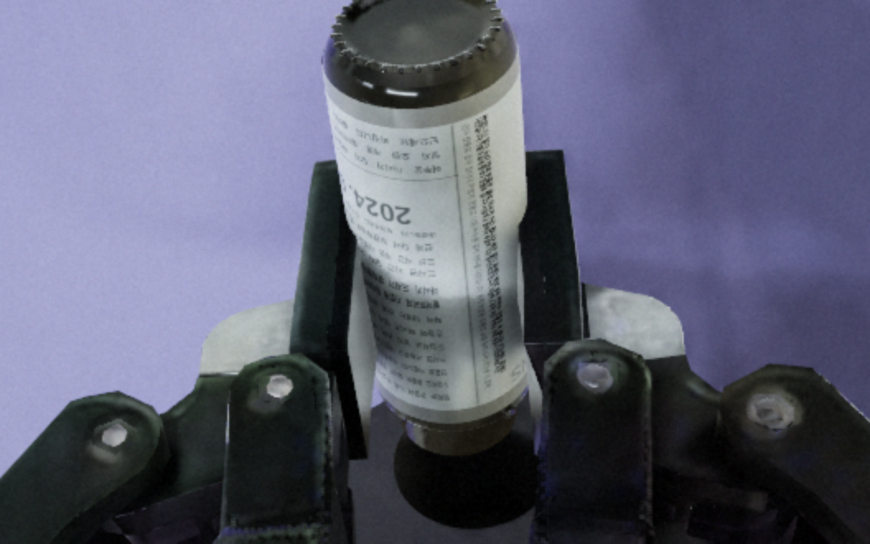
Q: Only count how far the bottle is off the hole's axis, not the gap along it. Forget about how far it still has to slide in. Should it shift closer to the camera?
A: No

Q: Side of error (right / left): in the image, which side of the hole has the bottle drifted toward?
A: Left

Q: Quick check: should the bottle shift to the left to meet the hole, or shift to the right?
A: It should shift to the right.
